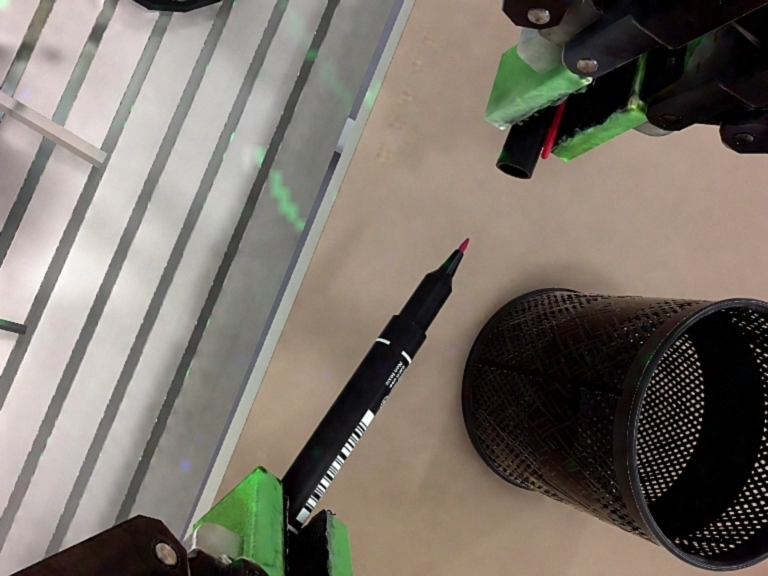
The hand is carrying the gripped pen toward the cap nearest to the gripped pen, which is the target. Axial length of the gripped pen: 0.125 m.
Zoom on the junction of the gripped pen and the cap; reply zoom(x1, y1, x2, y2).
zoom(360, 100, 610, 350)
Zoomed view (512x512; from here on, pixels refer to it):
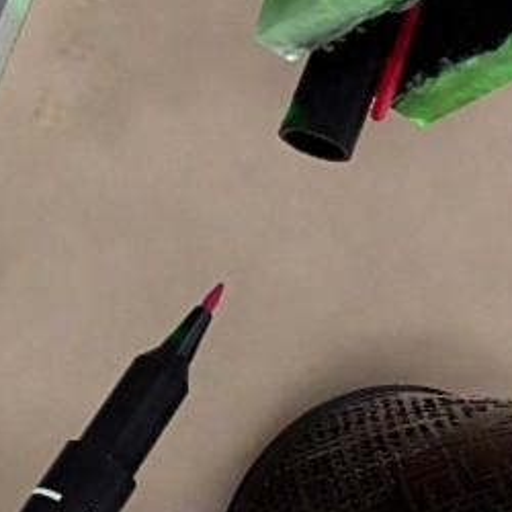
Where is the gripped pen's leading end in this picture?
(222, 283)
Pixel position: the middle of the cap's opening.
(314, 145)
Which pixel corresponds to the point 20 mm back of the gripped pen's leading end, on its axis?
(145, 399)
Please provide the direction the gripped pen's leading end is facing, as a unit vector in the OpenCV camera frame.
[0.54, -0.78, 0.32]
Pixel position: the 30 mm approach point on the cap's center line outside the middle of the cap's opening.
(237, 342)
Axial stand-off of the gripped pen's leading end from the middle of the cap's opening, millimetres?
24.0 mm
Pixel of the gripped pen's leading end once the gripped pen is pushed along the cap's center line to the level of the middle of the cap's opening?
(285, 123)
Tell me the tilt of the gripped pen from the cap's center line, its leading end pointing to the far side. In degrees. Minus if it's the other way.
+13
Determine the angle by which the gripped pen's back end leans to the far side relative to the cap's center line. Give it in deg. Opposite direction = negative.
-13
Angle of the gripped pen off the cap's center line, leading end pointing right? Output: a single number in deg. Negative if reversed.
+11
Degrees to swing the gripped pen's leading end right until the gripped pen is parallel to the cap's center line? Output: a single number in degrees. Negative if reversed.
-11
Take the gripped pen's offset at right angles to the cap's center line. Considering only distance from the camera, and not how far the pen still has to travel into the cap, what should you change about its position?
Move it farther from the camera
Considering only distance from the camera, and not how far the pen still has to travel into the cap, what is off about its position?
It is too close to the camera
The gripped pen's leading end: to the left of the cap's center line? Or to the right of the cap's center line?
Left
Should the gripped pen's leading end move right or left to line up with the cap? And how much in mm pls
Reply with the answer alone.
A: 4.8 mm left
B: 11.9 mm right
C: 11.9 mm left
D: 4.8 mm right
D
